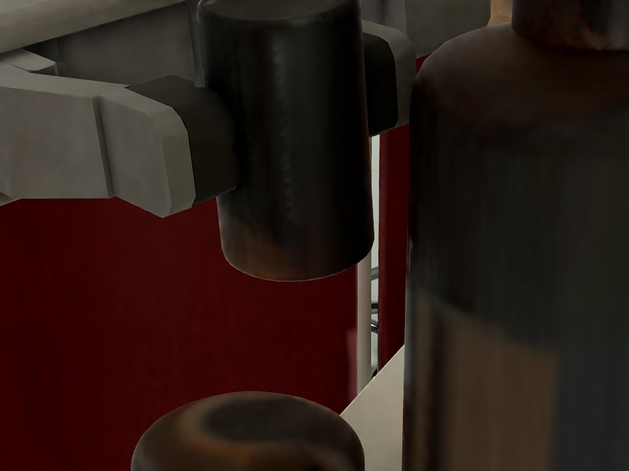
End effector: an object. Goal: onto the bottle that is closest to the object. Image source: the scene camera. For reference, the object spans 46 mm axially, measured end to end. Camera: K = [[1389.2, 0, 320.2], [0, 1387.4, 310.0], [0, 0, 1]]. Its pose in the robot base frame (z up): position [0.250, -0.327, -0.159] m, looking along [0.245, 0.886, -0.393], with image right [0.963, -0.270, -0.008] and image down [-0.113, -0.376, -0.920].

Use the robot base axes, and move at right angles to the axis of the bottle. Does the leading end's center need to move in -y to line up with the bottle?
Yes

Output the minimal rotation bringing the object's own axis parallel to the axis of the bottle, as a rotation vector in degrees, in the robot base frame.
[-6, 5, 0]

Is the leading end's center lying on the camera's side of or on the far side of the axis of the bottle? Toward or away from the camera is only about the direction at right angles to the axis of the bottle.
Far side

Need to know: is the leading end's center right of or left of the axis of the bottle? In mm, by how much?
10.0 mm right

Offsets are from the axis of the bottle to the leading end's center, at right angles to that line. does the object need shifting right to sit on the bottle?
no

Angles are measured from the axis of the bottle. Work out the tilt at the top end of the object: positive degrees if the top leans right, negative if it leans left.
-4°

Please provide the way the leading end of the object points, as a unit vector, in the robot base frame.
[0.09, 0.11, -0.99]

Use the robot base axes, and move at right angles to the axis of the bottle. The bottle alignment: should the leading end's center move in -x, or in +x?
-x

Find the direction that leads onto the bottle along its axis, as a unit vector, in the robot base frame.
[0.00, 0.00, -1.00]

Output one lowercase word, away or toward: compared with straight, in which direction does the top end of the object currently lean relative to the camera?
toward
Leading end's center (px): [298, 247]
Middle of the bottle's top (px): [247, 419]
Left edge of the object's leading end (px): [222, 253]
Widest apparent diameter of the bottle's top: 149 px
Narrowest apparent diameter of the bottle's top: 69 px
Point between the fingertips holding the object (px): [304, 126]
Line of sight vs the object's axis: 62 degrees
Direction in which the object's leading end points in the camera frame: [0.06, 0.86, 0.51]
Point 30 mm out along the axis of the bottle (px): [242, 265]
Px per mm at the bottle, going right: 5.5
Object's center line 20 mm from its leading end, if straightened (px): [297, 139]
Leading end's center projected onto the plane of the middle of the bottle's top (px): [301, 398]
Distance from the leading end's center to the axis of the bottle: 12.8 mm
